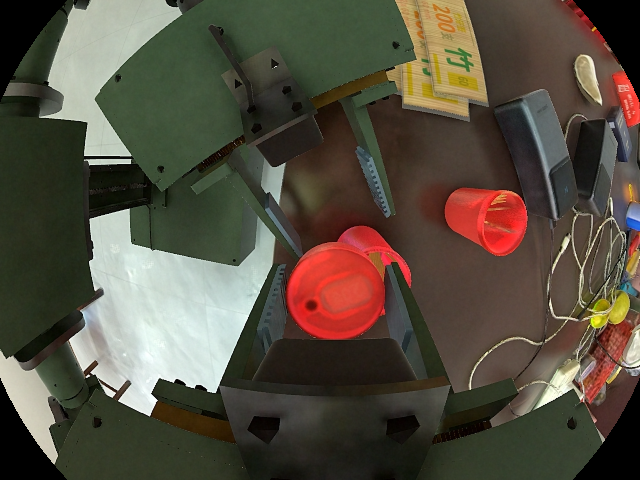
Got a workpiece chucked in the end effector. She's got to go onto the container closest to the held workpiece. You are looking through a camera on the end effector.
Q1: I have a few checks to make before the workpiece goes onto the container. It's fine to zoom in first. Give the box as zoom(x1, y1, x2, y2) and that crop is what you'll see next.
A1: zoom(230, 160, 460, 390)
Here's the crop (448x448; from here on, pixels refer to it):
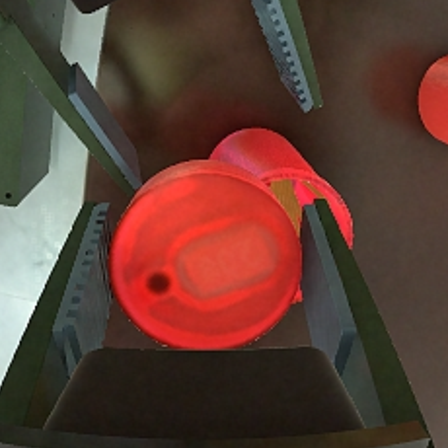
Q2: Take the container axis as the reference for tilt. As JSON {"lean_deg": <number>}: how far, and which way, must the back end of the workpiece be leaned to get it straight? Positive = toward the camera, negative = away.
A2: {"lean_deg": -8.7}
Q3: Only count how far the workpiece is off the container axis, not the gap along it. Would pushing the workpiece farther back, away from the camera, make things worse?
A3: No
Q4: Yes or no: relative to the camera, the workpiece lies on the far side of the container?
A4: No
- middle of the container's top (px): (283, 244)
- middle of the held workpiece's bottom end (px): (204, 244)
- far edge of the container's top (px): (296, 303)
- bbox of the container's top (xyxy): [211, 174, 353, 305]
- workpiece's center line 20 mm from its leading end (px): (205, 266)
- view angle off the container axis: 28.1°
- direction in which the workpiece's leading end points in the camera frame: [0.06, -0.11, 0.99]
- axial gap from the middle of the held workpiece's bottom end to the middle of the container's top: 0.9 cm
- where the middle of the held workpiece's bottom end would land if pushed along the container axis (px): (204, 232)
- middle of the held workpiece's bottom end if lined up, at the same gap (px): (289, 256)
